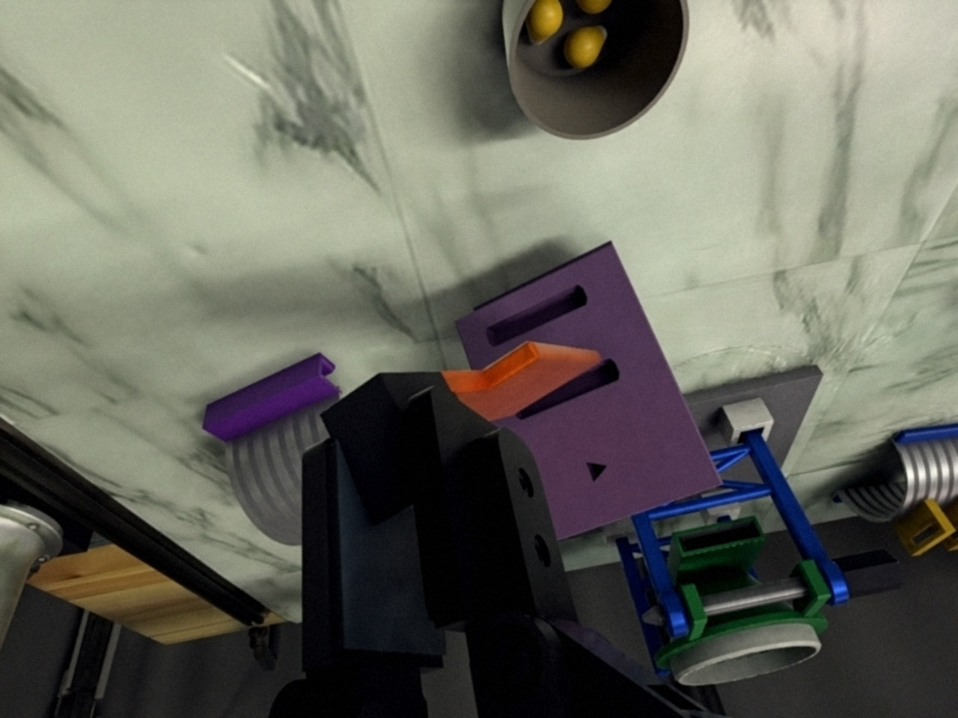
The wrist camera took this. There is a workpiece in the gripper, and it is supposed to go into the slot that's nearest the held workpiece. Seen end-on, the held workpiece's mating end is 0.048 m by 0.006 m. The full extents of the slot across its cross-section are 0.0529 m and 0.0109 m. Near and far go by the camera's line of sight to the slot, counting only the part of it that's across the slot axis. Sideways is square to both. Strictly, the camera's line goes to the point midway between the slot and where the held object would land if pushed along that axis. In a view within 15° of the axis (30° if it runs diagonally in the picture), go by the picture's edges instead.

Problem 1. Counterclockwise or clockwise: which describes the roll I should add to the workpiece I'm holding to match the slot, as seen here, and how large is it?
Clockwise, 8°.
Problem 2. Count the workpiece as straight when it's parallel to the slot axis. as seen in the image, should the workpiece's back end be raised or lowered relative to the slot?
it should be raised.
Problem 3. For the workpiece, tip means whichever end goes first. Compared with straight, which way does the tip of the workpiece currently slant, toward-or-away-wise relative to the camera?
Away from the camera
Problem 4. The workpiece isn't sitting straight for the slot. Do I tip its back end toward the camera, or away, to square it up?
Away
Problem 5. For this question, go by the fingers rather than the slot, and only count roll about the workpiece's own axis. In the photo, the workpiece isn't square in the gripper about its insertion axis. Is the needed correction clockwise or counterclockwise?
Clockwise
